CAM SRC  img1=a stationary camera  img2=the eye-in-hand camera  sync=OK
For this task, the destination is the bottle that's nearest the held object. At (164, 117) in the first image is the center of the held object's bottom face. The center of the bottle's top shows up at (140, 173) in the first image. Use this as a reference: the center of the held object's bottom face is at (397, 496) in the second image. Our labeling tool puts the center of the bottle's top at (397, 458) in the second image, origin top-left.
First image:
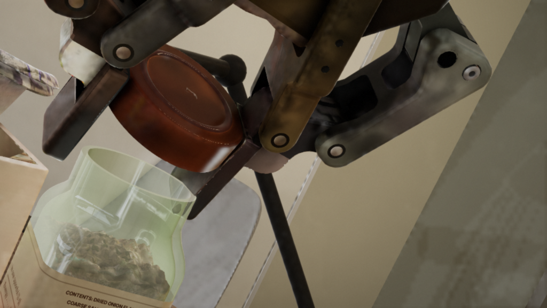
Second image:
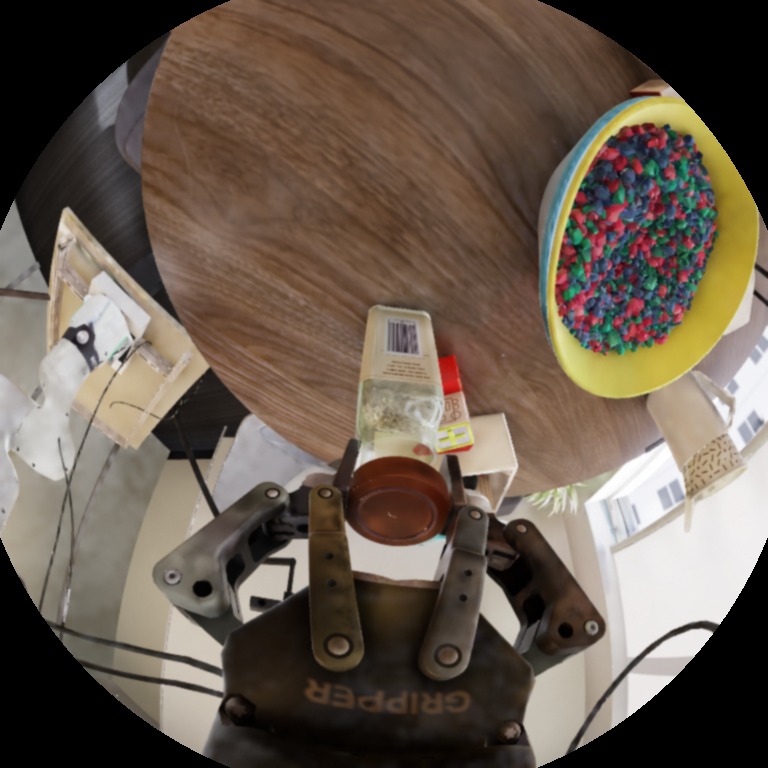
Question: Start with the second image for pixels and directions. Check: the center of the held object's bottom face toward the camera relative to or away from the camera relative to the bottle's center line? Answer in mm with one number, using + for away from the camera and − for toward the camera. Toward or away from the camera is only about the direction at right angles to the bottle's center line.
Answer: 0.5

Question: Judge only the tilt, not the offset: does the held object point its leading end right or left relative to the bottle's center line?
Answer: Right

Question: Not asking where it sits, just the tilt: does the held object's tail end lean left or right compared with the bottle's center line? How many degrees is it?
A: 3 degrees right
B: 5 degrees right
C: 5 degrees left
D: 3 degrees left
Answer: D

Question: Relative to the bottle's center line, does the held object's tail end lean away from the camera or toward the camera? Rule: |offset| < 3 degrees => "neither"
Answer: Toward

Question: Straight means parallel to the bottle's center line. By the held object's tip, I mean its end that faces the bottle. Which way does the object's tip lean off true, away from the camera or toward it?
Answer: Away
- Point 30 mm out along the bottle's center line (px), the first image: (179, 86)
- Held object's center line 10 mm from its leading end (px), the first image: (183, 94)
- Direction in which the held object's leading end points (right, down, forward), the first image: [-0.63, 0.66, 0.41]
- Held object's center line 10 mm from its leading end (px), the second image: (396, 512)
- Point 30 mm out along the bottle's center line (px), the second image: (396, 518)
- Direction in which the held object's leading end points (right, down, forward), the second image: [0.08, -0.37, 0.93]
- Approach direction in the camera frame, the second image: [0.03, -0.71, 0.70]
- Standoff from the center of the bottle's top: 19.2 mm
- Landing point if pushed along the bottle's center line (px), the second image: (397, 459)
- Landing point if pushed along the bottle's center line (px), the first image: (138, 172)
